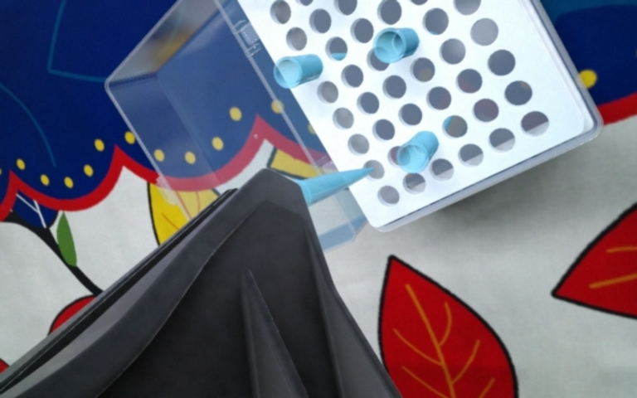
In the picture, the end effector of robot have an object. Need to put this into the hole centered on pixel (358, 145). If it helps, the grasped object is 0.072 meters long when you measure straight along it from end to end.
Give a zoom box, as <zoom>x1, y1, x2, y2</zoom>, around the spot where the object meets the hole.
<zoom>320, 110, 430, 220</zoom>
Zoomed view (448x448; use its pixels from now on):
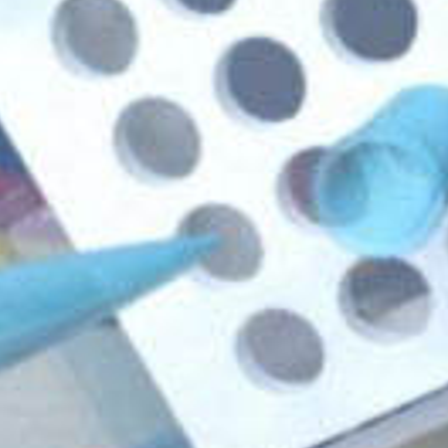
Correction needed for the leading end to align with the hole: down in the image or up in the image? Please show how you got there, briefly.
Leading end at (212,243), hole at (155,144)
Gap along the axis ≈ 6.3 mm
Pushed straight in, it lands at (234,223)
Its miss has a component of 69.9 px down in the image
Scale that way ≈ 11.37 px/mm
Offset = 69.9 / 11.37 = 6.1 mm
So: up
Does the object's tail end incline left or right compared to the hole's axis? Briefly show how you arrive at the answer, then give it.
Leading end at (212,243)
30 mm back along its center line: (57,298)
If it were straight, that would be at (83,360)
The difference has a component of 29.8 px left
At about 13.46 px/mm, that's 29.8 / 13.46 = 2.2 mm
Its tail end leans asin(2.2 / 30) = 4° that way, so its leading end points right
So: left
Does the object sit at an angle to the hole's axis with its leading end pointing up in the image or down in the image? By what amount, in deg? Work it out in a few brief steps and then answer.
Leading end at (212,243)
30 mm back along its center line: (57,298)
If it were straight, that would be at (83,360)
The difference has a component of 56.3 px up in the image
At about 13.44 px/mm, that's 56.3 / 13.44 = 4.2 mm
Its tail end leans asin(4.2 / 30) = 8° that way, so its leading end points down in the image
So: down, 8 deg
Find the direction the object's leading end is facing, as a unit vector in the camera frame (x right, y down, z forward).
[0.45, -0.18, 0.87]
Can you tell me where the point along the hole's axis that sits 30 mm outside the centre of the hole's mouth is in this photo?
(23,240)
